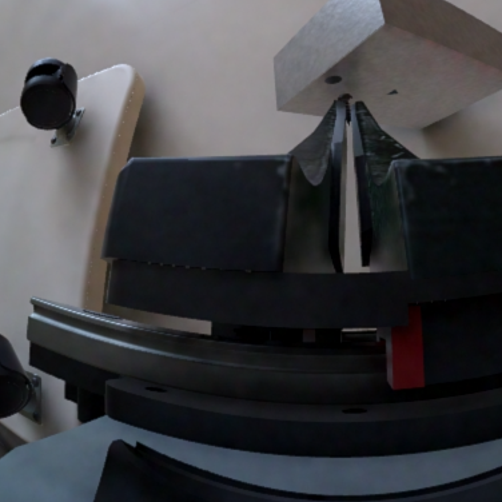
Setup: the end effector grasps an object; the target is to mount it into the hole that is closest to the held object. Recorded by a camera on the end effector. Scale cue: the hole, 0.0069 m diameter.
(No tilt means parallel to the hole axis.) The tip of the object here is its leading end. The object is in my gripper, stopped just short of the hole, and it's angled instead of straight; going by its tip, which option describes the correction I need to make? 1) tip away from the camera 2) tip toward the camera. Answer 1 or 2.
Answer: 1

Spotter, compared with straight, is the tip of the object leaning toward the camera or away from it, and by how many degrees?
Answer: Toward the camera, 12°

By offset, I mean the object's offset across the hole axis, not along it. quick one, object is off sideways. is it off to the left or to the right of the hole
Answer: to the right

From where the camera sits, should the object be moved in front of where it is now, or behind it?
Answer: in front

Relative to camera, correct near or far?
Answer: Near

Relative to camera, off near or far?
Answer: Far
